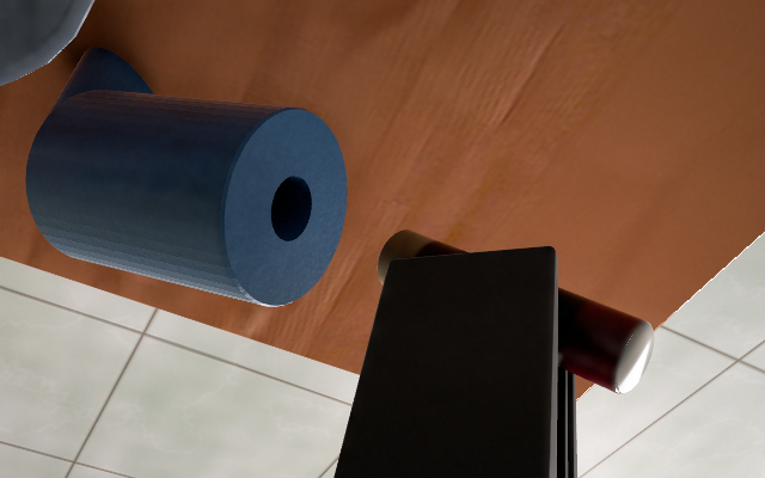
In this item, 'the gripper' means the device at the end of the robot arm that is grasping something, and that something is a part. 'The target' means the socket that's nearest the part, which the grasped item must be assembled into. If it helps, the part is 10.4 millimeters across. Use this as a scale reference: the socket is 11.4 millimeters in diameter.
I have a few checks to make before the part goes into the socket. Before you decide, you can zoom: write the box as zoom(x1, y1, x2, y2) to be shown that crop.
zoom(230, 120, 450, 340)
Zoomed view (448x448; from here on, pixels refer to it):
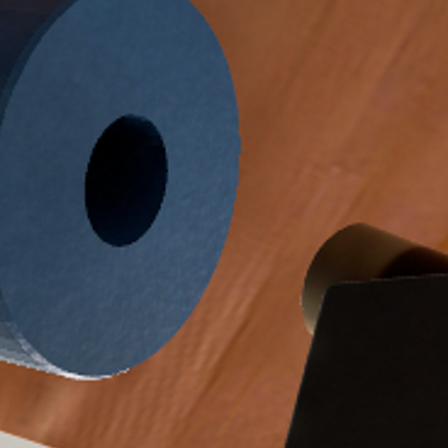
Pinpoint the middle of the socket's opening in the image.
(127, 180)
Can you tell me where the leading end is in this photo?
(330, 276)
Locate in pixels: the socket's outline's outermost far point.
(166, 188)
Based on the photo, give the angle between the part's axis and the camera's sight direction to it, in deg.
52.1 degrees
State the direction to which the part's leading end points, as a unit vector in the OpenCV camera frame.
[-0.72, -0.29, 0.63]
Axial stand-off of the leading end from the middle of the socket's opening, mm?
18.2 mm
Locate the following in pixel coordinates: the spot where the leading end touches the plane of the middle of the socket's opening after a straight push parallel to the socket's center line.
(152, 242)
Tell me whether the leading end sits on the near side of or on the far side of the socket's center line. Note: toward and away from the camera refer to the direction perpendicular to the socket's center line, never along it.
far side
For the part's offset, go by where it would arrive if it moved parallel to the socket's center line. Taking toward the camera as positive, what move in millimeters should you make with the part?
5.1 mm
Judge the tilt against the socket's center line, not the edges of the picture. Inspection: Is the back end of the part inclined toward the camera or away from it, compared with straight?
The back end is inclined 9.3° toward the camera.
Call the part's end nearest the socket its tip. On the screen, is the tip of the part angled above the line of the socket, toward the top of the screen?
Yes
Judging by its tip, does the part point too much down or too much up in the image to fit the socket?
up
